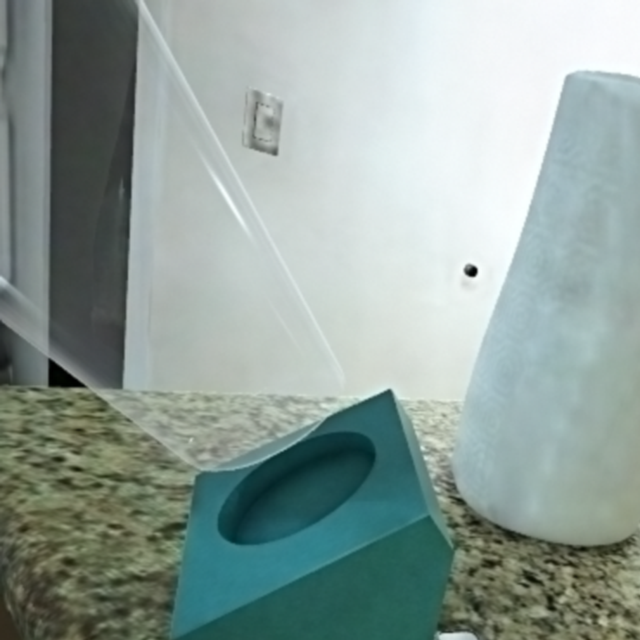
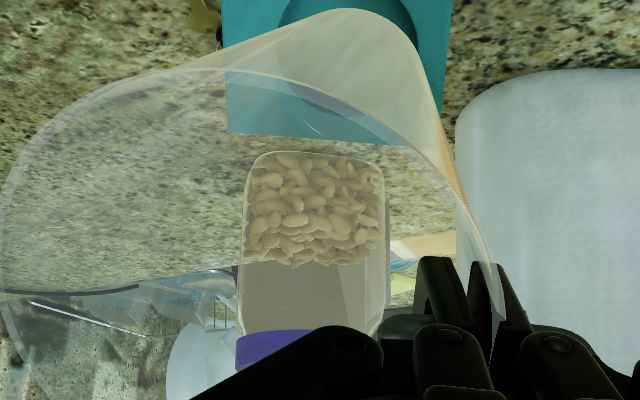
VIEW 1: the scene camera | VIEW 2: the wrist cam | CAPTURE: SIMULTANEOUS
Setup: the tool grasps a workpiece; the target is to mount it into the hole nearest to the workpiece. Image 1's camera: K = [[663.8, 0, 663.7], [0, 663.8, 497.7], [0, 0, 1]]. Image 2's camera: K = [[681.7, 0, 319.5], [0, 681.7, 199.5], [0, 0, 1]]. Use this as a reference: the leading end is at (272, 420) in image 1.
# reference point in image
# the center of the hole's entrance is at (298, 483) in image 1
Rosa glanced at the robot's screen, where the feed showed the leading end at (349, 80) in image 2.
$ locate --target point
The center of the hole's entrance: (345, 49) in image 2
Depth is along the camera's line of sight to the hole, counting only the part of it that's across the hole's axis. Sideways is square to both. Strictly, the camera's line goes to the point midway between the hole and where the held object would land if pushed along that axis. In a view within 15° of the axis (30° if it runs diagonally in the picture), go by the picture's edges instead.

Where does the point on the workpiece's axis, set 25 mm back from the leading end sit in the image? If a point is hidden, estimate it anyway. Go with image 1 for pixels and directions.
(230, 370)
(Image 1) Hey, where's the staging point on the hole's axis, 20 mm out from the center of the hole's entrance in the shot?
(268, 448)
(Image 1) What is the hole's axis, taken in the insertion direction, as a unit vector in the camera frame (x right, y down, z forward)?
[0.23, 0.70, 0.67]
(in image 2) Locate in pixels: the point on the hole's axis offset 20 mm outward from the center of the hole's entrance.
(339, 61)
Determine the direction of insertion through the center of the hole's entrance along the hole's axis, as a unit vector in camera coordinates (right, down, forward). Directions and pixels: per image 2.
[0.18, -0.46, 0.87]
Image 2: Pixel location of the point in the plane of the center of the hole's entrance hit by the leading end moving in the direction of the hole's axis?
(357, 63)
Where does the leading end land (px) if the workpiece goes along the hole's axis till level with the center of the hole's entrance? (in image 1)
(311, 469)
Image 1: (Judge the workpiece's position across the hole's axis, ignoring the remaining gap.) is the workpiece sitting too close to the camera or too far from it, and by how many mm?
too far from the camera, 4.1 mm
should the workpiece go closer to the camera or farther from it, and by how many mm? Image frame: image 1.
closer to the camera, 4.1 mm
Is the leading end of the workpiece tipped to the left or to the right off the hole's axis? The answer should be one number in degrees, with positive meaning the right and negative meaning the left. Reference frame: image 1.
1
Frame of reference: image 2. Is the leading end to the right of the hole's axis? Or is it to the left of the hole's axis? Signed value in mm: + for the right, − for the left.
8.3
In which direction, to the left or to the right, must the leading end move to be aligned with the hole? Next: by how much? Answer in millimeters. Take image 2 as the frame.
8.3 mm left
